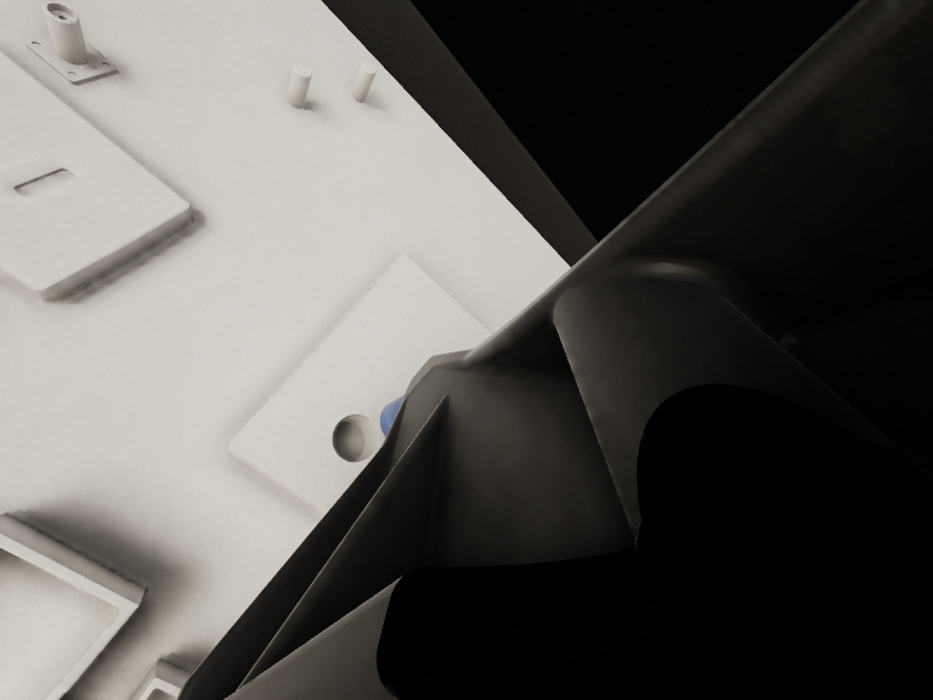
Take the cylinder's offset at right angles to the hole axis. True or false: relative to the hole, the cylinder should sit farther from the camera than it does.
False

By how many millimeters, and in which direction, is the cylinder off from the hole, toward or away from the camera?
11.4 mm away from the camera
